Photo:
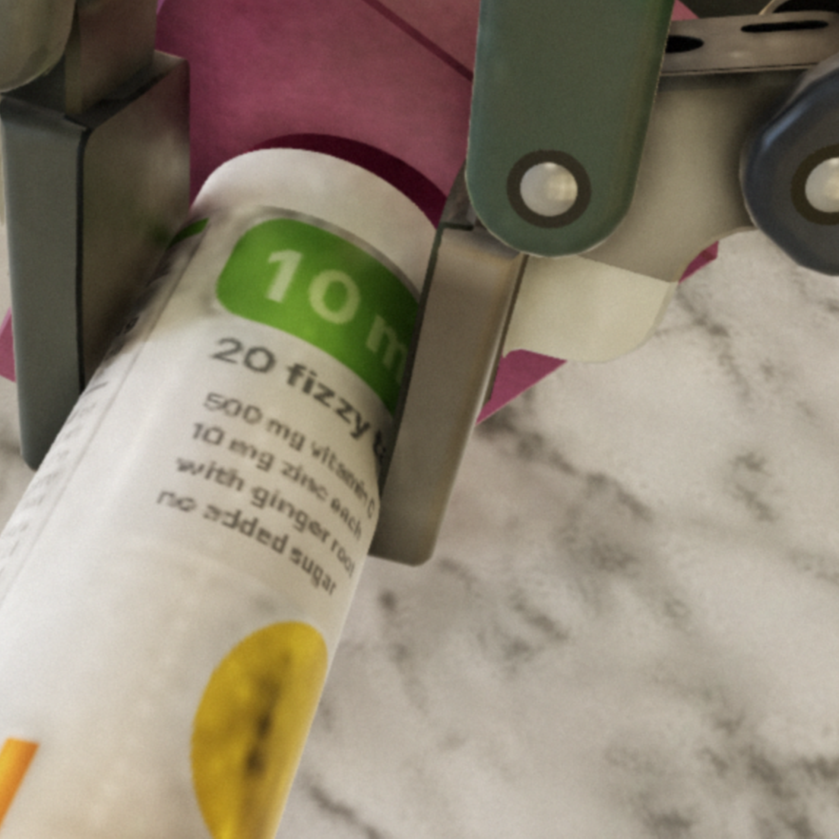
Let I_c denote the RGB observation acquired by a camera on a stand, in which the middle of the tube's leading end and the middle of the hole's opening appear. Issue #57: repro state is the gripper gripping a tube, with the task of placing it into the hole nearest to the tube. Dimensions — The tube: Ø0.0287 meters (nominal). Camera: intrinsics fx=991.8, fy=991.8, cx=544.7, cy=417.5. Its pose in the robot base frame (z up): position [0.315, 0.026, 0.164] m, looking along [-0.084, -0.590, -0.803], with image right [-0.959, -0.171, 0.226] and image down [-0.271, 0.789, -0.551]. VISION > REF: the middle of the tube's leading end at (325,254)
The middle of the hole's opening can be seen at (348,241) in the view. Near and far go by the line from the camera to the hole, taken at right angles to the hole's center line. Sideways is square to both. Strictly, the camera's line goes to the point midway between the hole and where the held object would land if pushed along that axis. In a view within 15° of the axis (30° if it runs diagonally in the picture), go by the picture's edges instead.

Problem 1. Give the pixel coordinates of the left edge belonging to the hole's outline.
(222,184)
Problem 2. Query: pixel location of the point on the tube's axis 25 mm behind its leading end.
(245,436)
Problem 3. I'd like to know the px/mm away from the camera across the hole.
5.7
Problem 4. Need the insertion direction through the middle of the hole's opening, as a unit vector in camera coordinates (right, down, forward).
[0.17, -0.79, 0.59]
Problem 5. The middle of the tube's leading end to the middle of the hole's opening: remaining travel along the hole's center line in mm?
8 mm
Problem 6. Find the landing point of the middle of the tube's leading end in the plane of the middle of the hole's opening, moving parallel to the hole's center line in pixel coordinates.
(345,208)
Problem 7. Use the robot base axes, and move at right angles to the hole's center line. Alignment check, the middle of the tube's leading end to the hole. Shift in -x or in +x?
-x
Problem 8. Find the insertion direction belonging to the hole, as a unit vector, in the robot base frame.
[0.00, -1.00, 0.00]
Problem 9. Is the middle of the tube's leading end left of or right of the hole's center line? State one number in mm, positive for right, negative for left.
-2
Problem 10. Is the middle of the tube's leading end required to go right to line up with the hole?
Yes
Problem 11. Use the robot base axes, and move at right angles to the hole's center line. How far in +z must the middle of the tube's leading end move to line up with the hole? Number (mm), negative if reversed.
-5
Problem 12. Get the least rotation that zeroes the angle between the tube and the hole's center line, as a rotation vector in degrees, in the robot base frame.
[0, 0, 0]
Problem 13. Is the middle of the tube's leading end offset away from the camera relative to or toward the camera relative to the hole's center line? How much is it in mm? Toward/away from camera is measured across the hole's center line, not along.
Toward, 5 mm
